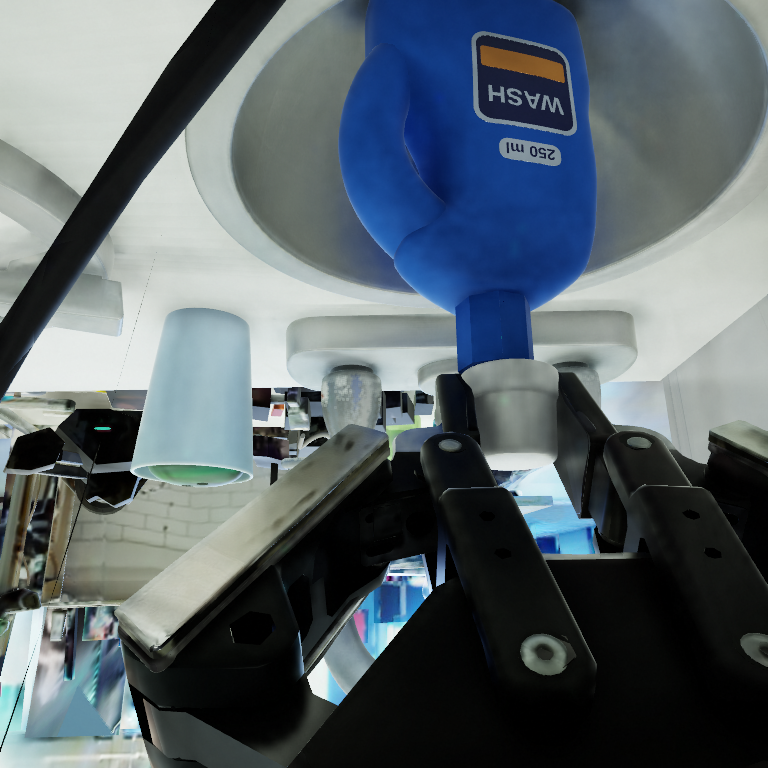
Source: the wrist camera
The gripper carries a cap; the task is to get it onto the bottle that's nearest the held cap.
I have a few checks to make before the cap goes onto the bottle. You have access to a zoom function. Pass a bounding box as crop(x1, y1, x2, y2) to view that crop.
crop(380, 310, 560, 490)
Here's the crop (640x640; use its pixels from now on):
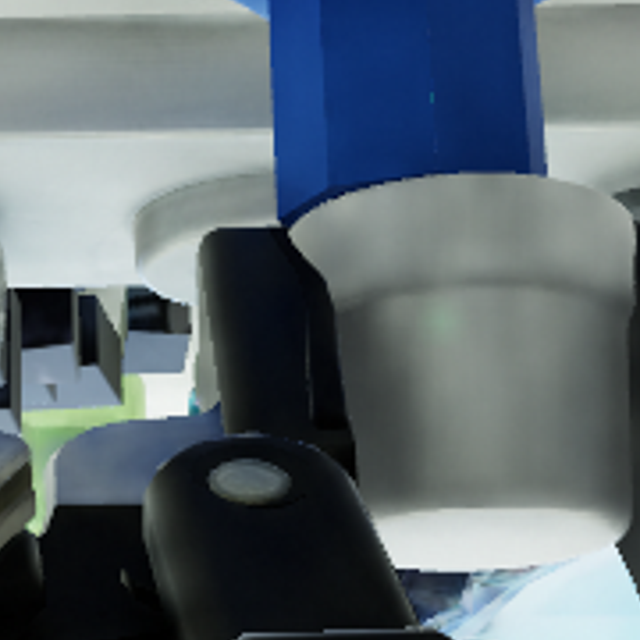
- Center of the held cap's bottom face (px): (455, 236)
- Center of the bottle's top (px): (413, 220)
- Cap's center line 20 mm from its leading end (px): (473, 500)
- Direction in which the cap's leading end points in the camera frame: [0.00, -0.94, 0.34]
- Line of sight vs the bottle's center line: 71°
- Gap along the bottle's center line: 0.1 cm
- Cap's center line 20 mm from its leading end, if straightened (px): (475, 502)
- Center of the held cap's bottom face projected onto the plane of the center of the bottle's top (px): (454, 218)
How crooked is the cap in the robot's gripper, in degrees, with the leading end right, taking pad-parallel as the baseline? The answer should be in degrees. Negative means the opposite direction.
1
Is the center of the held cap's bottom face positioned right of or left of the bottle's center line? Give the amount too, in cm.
Right, 0.3 cm
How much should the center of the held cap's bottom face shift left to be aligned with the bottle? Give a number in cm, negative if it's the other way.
0.3
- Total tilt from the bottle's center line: 2°
